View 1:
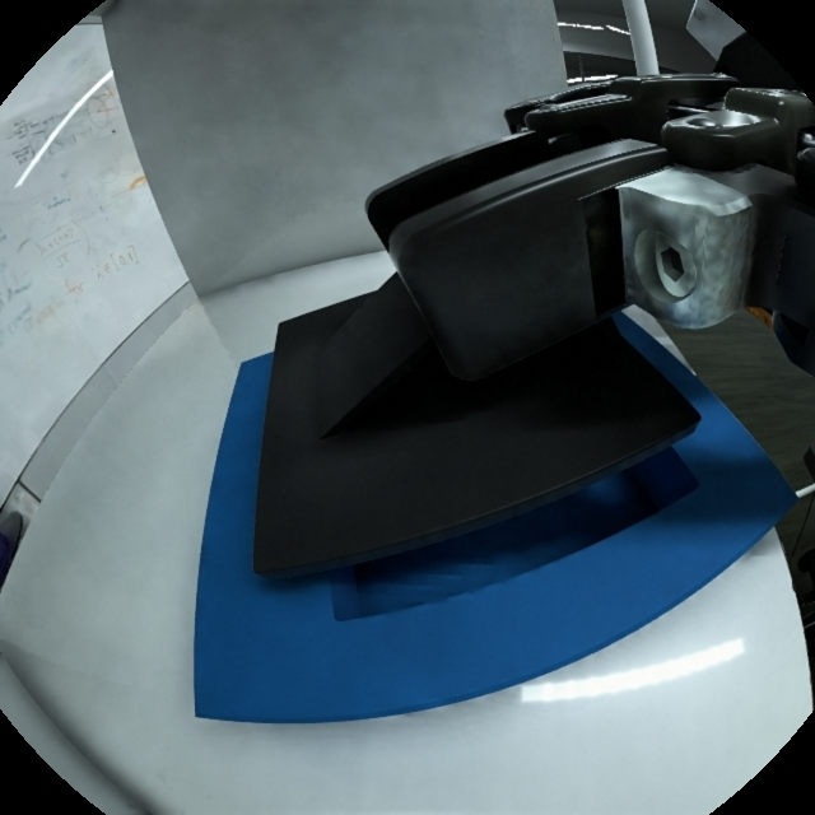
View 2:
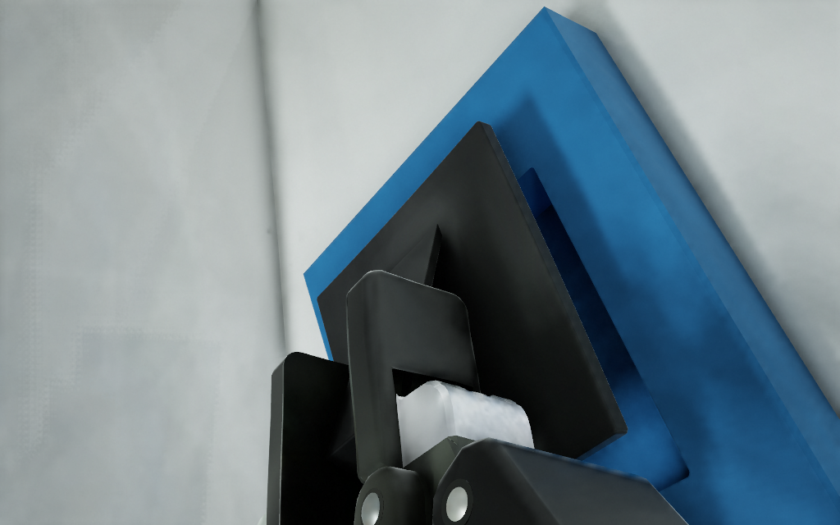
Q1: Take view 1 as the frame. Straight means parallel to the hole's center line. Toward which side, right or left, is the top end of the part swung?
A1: left

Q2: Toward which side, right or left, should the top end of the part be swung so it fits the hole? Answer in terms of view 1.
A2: right

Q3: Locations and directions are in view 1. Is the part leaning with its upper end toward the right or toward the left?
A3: Its upper end is leaning toward the left.

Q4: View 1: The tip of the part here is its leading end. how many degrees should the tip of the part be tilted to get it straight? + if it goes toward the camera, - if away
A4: +2.1°

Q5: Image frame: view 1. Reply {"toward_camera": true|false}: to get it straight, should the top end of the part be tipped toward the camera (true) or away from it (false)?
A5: {"toward_camera": false}

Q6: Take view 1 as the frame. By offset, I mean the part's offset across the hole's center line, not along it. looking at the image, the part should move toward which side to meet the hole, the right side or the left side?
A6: the right side

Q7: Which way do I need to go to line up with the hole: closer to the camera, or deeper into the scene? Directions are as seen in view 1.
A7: Closer to the camera.

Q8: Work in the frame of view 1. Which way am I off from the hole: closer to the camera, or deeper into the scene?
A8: Deeper into the scene.
